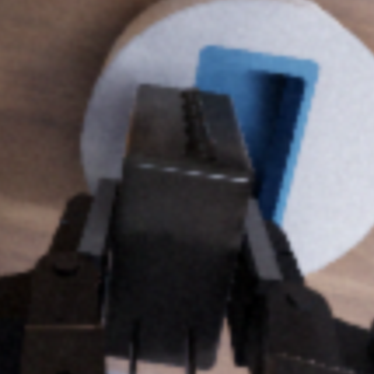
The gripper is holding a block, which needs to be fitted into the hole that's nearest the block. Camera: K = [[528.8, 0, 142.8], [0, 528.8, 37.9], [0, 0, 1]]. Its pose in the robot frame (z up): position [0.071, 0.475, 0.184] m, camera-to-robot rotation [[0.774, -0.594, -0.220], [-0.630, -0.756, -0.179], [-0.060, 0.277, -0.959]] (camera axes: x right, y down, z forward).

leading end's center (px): x=172, y=169
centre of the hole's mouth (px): x=239, y=155
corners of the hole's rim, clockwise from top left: x=207, y=62, x=307, y=77, x=268, y=240, x=177, y=226
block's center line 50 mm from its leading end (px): x=172, y=287
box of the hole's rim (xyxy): [177, 62, 307, 240]
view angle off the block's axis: 31°
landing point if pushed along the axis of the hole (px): x=172, y=162
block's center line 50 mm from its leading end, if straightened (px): x=170, y=285

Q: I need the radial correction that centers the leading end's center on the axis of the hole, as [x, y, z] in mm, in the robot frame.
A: [18.5, -11.1, 0.0]

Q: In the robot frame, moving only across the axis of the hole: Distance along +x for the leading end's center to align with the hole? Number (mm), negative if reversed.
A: 18.5

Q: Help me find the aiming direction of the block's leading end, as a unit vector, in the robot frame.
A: [0.00, 0.01, -1.00]

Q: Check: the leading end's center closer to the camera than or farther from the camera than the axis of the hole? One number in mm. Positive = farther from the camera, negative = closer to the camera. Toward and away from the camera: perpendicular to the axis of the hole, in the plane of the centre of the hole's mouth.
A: 0.3

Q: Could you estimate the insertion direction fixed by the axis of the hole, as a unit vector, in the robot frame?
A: [0.00, 0.00, -1.00]

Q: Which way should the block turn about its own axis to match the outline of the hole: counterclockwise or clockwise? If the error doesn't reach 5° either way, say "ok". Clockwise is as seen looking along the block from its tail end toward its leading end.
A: ok
